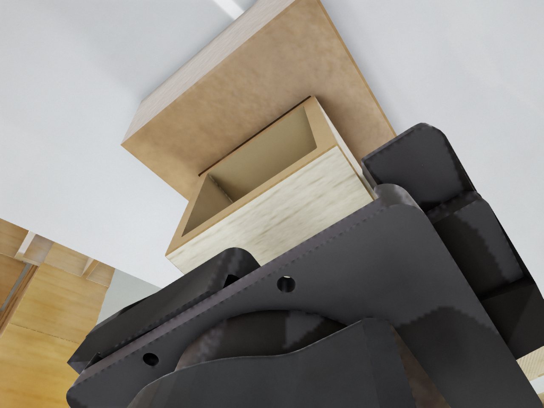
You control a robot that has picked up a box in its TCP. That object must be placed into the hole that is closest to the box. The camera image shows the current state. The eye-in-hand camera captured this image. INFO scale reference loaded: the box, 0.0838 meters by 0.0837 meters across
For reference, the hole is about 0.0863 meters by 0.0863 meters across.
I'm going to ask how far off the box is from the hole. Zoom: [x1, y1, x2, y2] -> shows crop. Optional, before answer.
[120, 0, 440, 320]
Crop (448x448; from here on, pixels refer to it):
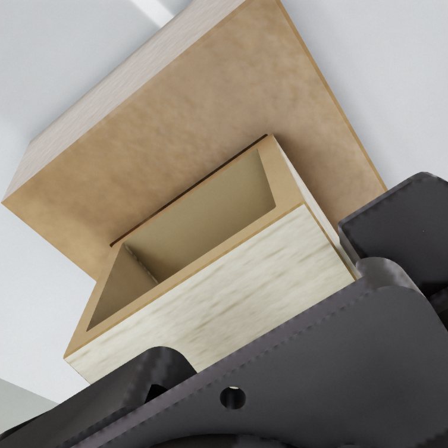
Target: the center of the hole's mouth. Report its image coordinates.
(238, 255)
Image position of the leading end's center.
(243, 264)
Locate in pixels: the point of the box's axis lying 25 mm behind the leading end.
(246, 291)
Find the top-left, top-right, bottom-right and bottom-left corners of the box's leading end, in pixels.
(112, 245), (271, 132), (369, 283), (221, 368)
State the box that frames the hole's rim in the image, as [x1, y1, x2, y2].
[108, 133, 358, 343]
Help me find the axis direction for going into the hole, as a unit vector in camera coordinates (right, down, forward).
[-0.08, -0.64, 0.76]
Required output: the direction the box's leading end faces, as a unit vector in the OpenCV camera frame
[0.00, -0.47, 0.88]
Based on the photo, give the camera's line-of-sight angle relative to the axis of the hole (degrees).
37
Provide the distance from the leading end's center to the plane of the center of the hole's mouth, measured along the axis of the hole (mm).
13.0
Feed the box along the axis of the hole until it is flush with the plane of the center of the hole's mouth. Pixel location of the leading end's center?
(239, 248)
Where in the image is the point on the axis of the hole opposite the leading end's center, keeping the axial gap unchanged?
(241, 271)
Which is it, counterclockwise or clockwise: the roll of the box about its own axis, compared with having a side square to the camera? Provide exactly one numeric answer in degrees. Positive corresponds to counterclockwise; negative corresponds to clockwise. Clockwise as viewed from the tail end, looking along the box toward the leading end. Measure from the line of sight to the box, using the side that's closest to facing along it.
28
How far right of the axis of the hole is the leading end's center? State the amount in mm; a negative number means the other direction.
1.2
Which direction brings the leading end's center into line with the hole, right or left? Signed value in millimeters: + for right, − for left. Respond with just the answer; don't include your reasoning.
-1.2
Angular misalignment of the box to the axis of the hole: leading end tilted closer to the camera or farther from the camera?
Farther
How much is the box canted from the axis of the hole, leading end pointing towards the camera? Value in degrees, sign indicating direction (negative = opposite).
-12
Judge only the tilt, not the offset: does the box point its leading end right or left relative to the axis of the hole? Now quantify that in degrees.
2° right
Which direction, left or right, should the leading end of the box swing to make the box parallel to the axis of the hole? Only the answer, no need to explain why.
Left
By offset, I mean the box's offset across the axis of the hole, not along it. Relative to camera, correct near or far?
Far
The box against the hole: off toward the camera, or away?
toward the camera
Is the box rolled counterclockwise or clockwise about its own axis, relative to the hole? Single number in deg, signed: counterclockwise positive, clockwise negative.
-1
